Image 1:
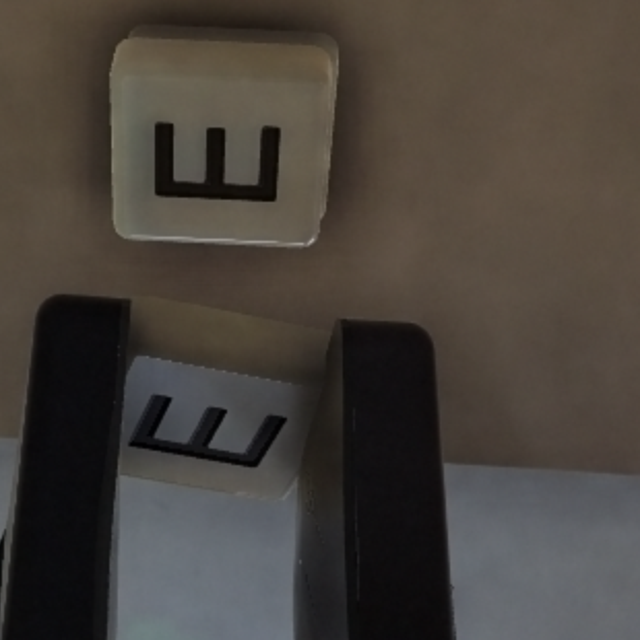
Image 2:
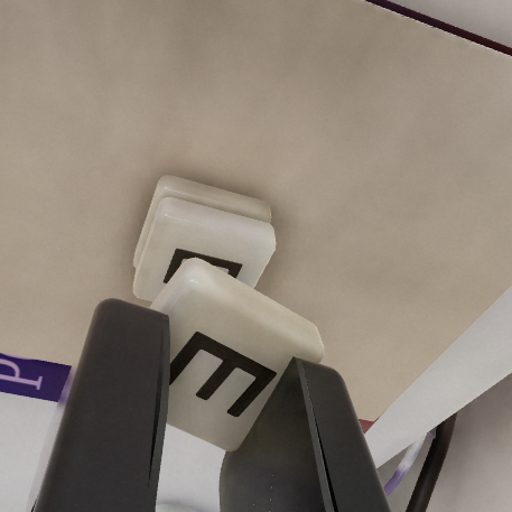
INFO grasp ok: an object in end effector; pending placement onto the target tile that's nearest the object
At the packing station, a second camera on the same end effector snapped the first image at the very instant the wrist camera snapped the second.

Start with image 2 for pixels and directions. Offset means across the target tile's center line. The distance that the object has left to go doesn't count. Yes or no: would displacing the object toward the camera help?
No
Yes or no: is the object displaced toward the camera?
Yes
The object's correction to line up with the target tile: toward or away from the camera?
Away
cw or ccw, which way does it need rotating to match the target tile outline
ccw
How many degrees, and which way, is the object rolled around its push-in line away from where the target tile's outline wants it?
16° clockwise.
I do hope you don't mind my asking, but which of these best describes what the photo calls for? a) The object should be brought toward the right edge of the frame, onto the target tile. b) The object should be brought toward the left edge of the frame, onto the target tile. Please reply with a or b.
b
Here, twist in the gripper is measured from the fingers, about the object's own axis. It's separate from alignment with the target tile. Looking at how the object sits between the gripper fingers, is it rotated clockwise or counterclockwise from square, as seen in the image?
Clockwise
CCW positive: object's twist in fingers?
-12°
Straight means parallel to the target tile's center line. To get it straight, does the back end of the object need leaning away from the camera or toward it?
Away from the camera
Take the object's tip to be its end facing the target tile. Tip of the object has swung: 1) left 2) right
1
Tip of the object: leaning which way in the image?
Left
